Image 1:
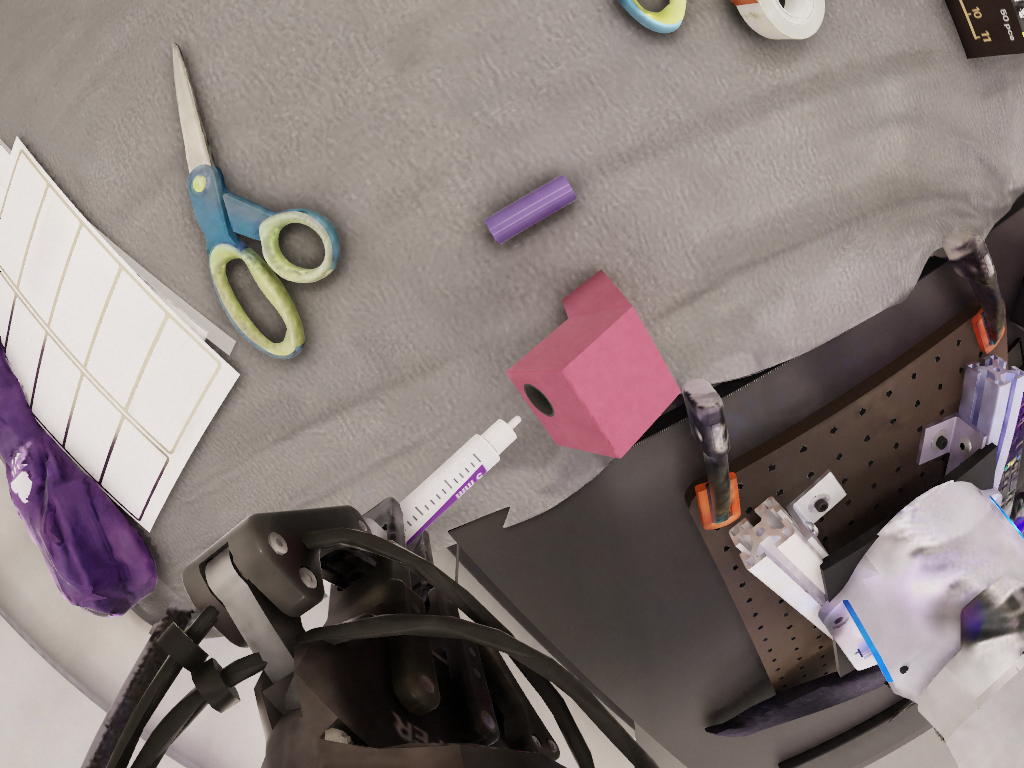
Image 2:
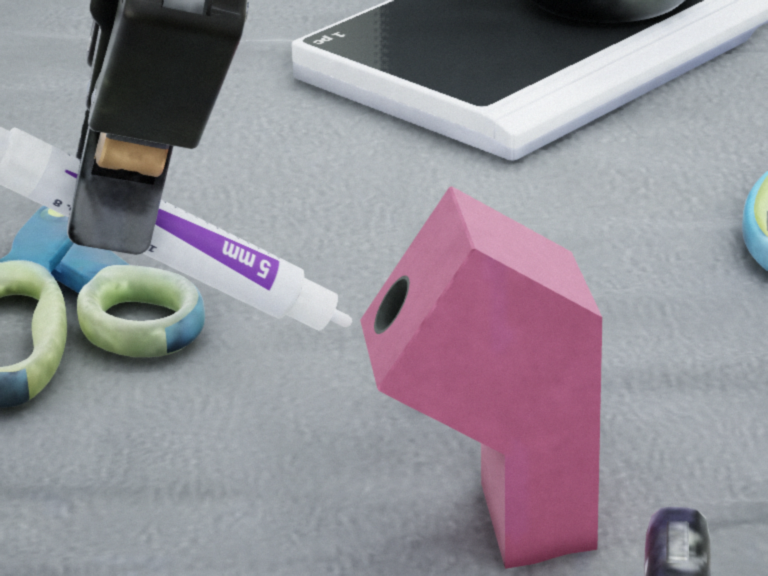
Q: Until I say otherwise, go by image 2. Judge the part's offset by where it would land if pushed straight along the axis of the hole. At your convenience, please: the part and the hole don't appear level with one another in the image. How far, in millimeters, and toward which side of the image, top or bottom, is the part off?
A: Toward the bottom, 10 mm
